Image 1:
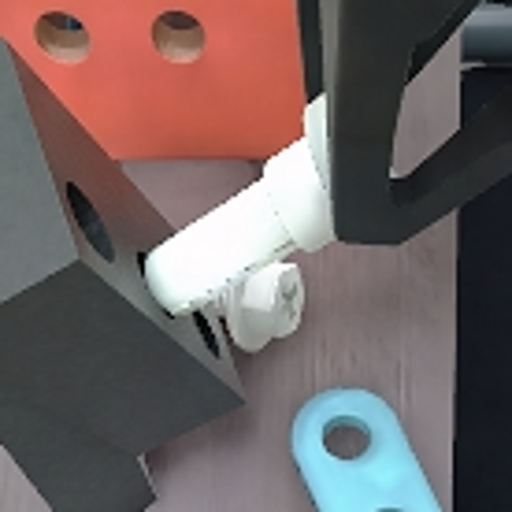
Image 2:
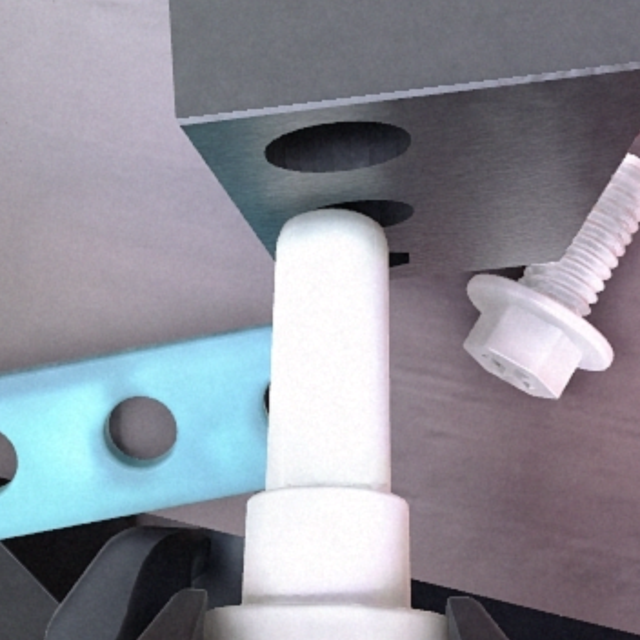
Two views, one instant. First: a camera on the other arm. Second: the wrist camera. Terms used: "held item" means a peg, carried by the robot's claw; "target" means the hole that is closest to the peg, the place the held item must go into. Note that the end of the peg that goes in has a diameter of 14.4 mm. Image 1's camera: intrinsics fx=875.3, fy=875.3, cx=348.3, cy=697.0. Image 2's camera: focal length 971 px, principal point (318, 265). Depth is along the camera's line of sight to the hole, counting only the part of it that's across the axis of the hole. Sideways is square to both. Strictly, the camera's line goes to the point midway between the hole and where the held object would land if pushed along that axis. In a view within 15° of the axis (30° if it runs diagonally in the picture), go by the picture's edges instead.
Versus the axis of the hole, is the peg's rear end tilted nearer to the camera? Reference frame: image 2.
Yes
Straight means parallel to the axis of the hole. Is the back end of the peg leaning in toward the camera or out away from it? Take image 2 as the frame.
toward
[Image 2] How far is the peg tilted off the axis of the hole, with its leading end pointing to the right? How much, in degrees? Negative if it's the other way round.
5
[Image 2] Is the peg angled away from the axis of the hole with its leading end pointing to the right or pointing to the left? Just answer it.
Right
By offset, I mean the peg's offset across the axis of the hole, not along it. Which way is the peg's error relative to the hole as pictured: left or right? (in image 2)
Left
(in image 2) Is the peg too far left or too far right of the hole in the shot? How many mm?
Left, 3.2 mm
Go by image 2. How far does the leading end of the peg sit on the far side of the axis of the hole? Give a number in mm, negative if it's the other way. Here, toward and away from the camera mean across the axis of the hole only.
-2.6
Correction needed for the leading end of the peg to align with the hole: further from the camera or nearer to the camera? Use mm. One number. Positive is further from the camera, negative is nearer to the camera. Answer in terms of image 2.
2.6
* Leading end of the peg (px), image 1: (161, 288)
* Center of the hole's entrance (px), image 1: (156, 285)
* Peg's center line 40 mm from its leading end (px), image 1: (307, 197)
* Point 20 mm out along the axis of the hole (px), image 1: (231, 244)
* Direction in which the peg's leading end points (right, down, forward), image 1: [-0.85, 0.25, 0.46]
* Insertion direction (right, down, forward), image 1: [-0.91, 0.34, 0.25]
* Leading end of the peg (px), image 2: (332, 227)
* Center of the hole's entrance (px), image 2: (356, 217)
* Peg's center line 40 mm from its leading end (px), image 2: (327, 541)
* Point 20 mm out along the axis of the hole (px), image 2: (370, 365)
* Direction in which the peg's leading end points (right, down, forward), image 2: [0.02, -0.91, 0.42]
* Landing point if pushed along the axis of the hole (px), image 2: (331, 214)
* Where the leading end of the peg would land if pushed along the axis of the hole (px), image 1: (154, 292)
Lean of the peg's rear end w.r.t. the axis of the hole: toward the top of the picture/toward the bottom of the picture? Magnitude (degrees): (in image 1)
Up, 3 degrees
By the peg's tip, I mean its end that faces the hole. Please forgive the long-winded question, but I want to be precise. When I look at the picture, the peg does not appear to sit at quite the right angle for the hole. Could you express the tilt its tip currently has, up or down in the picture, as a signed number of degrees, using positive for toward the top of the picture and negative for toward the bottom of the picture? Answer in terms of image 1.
-3°
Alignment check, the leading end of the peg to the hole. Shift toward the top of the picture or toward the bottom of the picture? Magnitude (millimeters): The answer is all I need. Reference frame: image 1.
Up, 1.0 mm
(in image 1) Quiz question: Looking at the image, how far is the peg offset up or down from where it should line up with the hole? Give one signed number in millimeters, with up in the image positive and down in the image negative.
-1.0 mm
